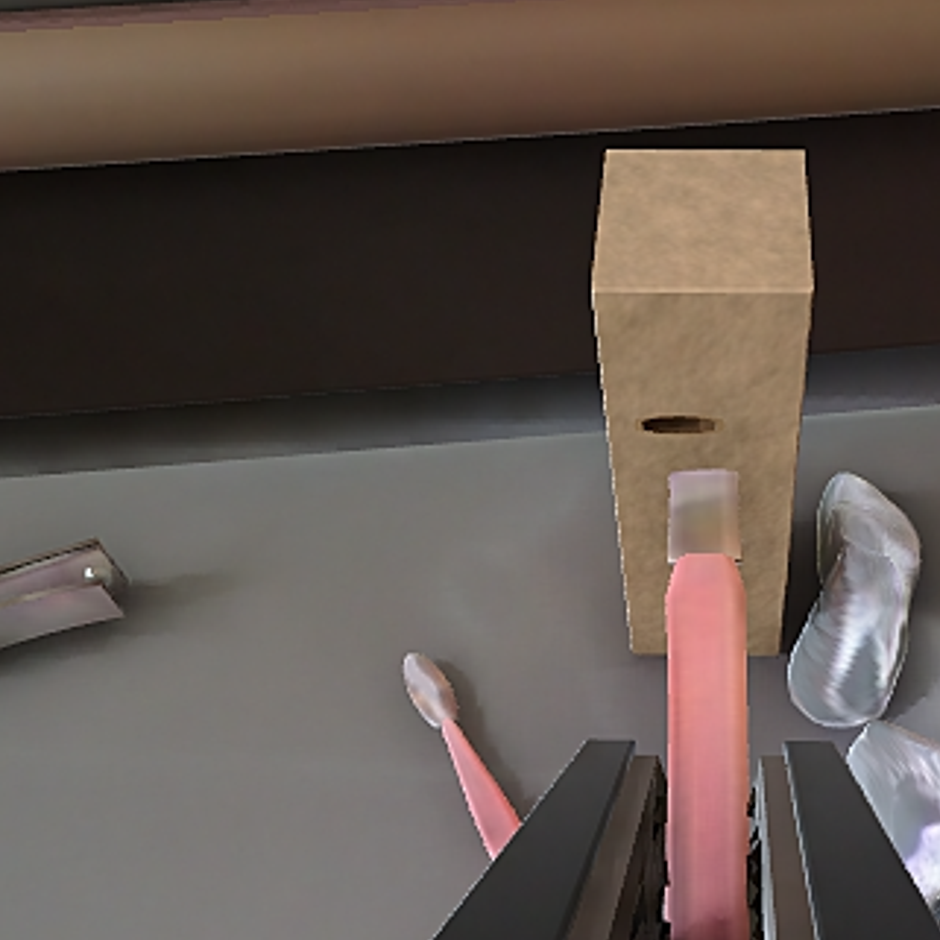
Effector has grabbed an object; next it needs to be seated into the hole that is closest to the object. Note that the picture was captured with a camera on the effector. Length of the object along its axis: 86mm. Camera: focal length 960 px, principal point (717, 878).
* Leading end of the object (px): (703, 474)
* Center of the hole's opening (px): (679, 425)
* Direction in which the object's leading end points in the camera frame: [-0.02, -0.89, 0.46]
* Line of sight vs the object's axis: 40 degrees
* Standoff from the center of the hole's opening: 1.14 cm
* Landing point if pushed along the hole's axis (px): (704, 413)
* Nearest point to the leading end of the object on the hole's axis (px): (677, 486)

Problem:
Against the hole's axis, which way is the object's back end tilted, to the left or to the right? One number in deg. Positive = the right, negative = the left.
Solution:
1

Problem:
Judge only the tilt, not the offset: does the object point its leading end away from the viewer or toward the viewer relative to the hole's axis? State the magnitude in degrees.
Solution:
0 degrees

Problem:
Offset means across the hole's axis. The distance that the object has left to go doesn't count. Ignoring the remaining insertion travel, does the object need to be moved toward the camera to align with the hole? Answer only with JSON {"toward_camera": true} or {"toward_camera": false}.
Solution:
{"toward_camera": false}

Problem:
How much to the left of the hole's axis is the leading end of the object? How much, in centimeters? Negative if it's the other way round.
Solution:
-0.33

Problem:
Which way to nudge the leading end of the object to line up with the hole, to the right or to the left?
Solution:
Left
